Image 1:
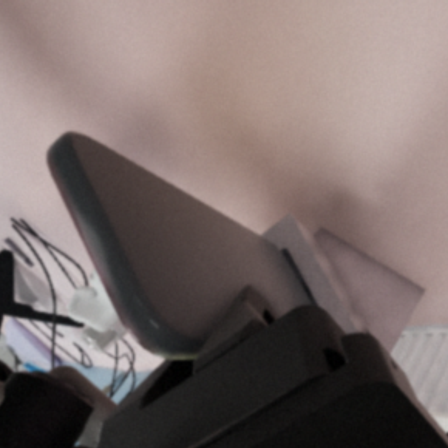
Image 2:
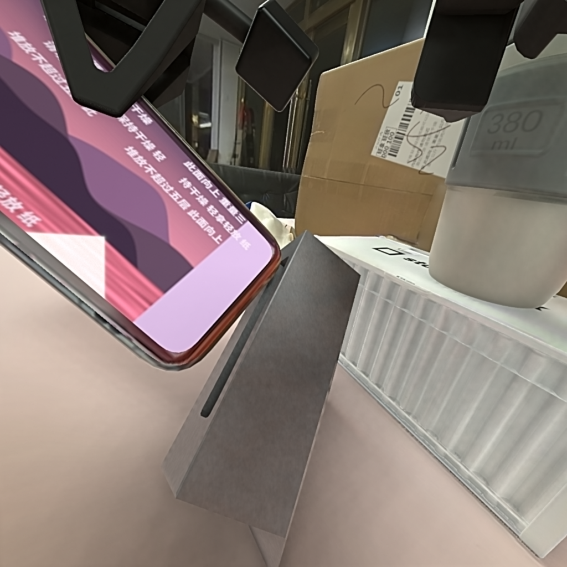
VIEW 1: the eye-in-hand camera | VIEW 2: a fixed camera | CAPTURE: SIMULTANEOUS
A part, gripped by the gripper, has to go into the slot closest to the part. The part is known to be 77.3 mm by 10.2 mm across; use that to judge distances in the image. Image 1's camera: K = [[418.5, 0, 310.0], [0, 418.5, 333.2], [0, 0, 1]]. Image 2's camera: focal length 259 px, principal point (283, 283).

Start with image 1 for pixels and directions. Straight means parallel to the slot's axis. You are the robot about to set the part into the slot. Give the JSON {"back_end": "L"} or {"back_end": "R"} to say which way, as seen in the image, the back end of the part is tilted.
{"back_end": "R"}
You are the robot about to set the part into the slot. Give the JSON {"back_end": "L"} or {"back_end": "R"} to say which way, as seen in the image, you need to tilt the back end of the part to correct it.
{"back_end": "L"}
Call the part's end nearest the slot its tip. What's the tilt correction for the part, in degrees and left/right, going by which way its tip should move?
4° right
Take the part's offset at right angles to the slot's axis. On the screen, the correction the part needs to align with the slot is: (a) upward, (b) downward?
(a) upward
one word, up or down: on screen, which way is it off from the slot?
down
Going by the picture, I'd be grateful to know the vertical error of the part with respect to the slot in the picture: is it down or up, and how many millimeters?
Down, 2.7 mm
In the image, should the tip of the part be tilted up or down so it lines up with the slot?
down
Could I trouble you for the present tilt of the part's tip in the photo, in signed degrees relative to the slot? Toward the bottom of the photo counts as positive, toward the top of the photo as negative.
-10°
